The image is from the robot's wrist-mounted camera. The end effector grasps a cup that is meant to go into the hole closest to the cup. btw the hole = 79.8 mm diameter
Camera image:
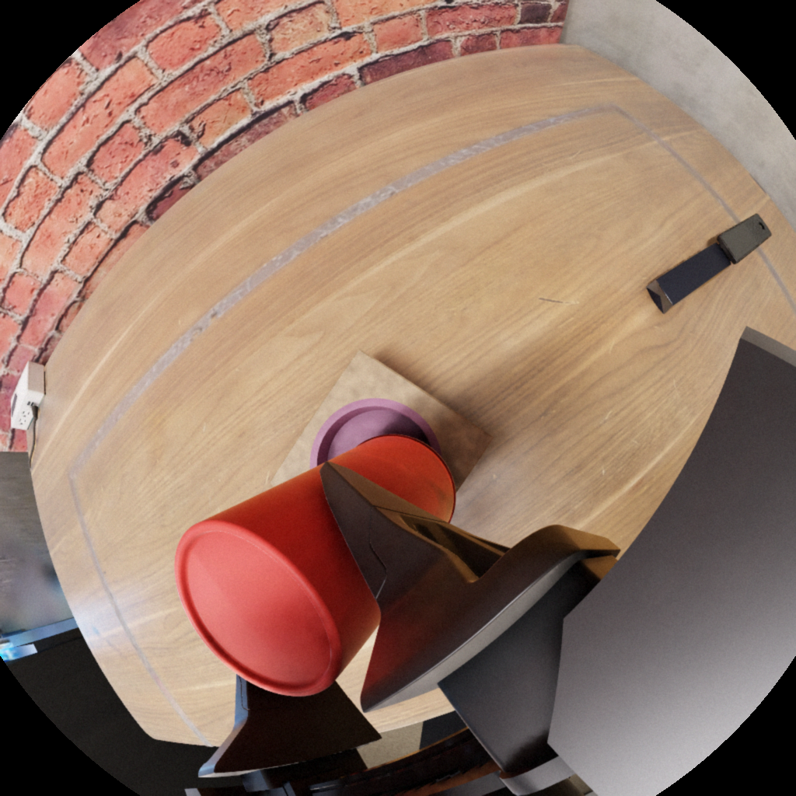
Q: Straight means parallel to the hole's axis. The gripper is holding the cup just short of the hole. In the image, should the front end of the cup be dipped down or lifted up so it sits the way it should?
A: down
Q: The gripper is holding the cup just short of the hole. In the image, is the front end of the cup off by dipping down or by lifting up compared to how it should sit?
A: up
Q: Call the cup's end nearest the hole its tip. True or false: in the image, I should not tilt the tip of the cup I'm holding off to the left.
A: False
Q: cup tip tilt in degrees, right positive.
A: 6
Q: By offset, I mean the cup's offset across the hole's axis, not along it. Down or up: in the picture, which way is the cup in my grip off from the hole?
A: down
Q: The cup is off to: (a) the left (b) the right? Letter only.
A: b
